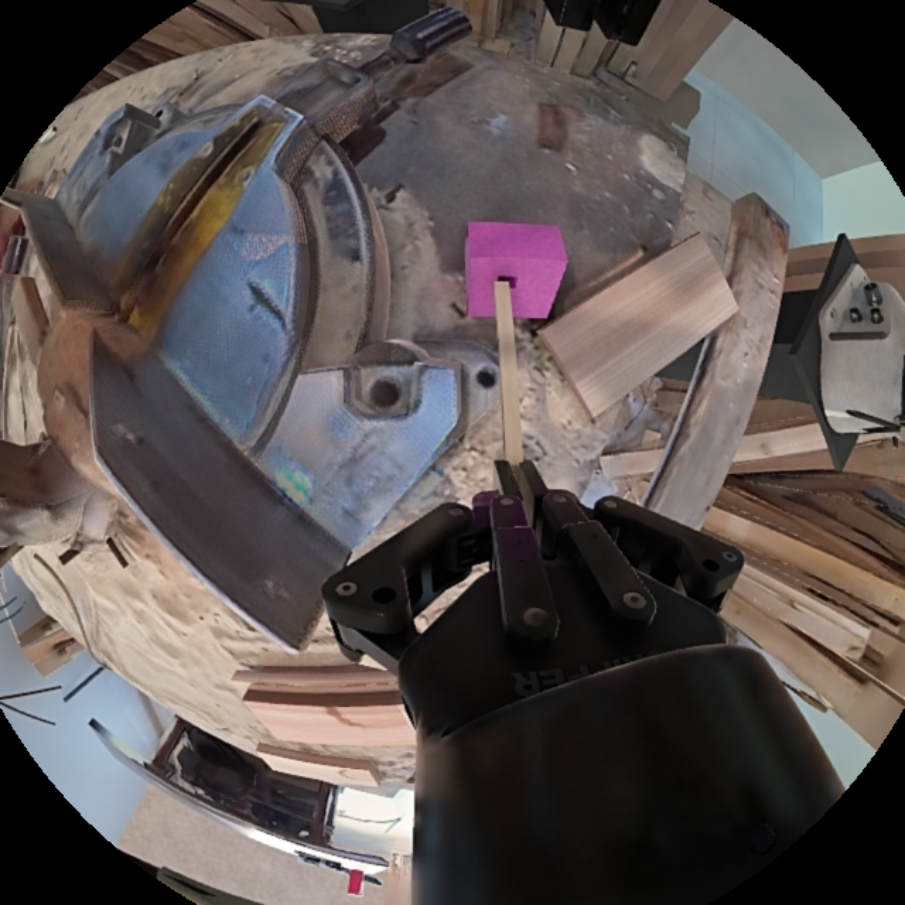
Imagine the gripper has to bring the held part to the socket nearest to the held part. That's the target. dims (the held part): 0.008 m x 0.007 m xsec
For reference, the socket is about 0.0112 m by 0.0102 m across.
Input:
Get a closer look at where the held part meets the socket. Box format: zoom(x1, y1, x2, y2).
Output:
zoom(430, 230, 580, 380)
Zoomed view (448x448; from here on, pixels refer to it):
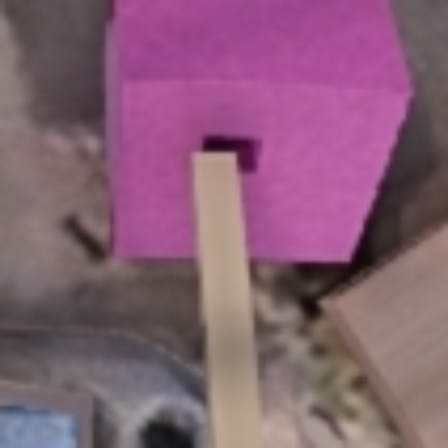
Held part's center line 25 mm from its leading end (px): [222, 277]
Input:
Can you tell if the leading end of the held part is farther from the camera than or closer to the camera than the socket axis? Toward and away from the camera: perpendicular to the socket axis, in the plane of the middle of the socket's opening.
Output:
Closer
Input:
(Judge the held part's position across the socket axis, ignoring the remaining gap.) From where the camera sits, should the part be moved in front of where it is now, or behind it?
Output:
behind
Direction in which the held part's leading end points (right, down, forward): [-0.02, -0.99, 0.14]
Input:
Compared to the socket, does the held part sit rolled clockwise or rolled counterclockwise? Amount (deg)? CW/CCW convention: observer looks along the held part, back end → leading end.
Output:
Hard to tell from this view: probably between 11° clockwise and 27° counterclockwise. I'd look again from closer, or from another side.
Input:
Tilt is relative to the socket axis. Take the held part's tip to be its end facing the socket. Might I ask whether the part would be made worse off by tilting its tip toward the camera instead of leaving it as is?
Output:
Yes
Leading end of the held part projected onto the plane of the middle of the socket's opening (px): [210, 144]
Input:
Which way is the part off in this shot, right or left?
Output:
It's off to the left.
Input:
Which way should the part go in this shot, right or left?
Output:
It should go right.
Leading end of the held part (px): [212, 162]
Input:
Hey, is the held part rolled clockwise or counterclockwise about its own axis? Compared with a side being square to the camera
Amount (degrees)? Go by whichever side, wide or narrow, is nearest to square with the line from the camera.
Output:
Hard to tell from this view: somewhere between 23° clockwise and 14° counterclockwise. I'd look again from closer, or from another side.
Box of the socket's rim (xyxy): [199, 136, 263, 172]
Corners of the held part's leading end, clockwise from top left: [192, 151], [235, 152], [231, 173], [189, 172]
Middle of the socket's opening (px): [230, 154]
